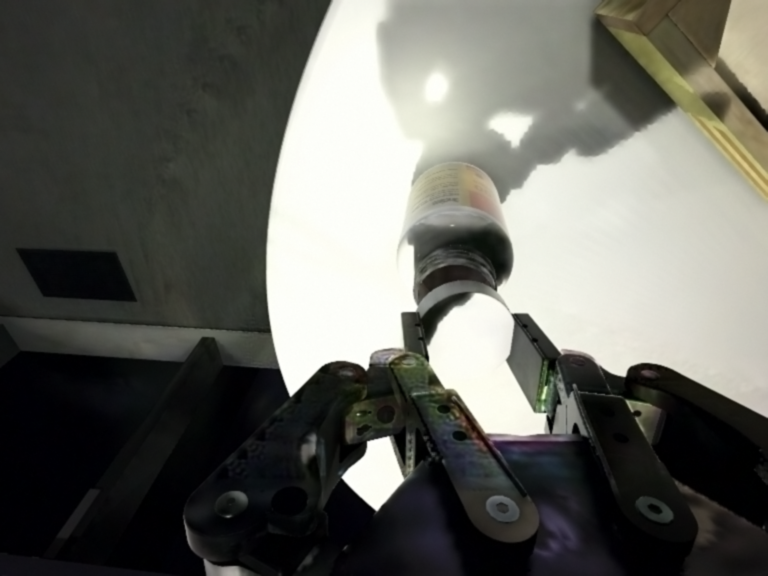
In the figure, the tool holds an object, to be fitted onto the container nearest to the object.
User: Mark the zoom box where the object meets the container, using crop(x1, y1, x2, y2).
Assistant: crop(390, 230, 550, 390)
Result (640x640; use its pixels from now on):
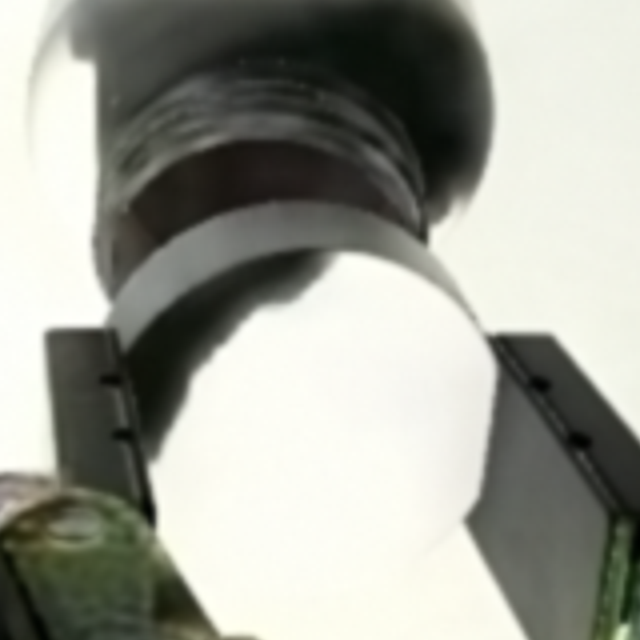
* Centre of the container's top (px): [258, 264]
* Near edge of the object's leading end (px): [270, 201]
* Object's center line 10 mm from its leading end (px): [300, 427]
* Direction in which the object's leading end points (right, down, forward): [-0.01, -0.39, 0.92]
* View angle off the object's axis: 29.7°
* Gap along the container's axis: 0.0142 m
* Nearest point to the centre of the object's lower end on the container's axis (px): [260, 347]
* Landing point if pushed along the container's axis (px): [279, 295]
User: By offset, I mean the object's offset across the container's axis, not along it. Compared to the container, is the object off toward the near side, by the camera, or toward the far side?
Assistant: Toward the far side, 4.3 mm.
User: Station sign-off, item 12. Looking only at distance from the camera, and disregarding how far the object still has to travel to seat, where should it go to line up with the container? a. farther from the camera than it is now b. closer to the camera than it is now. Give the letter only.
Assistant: b
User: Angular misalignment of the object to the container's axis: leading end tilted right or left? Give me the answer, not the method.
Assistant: Left
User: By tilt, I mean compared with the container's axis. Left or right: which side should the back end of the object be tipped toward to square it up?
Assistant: Left
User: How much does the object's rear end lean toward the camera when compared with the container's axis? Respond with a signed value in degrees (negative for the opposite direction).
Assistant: 12.2
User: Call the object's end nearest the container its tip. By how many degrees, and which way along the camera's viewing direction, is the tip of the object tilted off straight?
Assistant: 12.2° away from the camera
